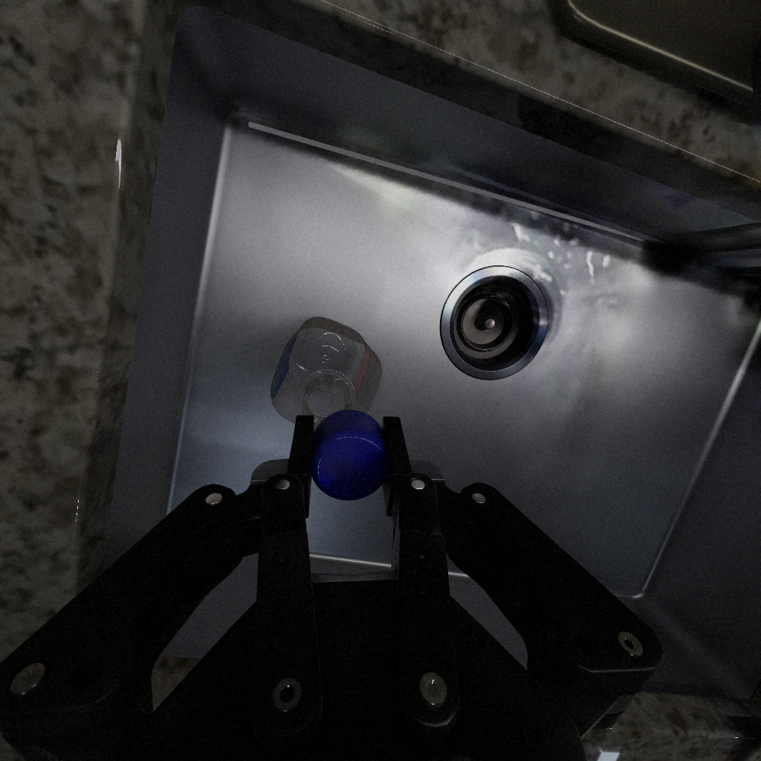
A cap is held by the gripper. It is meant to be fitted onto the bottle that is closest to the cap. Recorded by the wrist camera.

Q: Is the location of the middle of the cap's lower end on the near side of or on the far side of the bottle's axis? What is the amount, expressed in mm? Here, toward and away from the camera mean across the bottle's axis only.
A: far side, 7 mm

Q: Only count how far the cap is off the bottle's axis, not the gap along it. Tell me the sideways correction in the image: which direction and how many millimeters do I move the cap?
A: Left, 9 mm

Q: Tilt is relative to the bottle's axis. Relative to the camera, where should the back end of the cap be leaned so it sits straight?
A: Toward the camera

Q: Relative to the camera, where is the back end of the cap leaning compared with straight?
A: Away from the camera

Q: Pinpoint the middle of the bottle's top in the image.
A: x=327, y=407

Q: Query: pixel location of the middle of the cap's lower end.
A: x=348, y=442

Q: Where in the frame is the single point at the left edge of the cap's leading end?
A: x=312, y=445

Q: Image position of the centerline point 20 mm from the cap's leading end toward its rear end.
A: x=350, y=466

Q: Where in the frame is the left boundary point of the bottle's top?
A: x=301, y=410

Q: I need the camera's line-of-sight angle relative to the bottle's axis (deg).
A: 17°

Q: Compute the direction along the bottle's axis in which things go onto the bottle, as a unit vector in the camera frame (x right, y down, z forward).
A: [-0.14, -0.23, 0.96]

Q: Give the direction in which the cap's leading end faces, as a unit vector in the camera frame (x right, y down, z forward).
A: [-0.11, -0.30, 0.95]

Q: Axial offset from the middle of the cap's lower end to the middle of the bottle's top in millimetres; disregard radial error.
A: 31 mm

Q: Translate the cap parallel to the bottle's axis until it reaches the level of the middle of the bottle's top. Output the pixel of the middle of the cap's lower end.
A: x=345, y=419
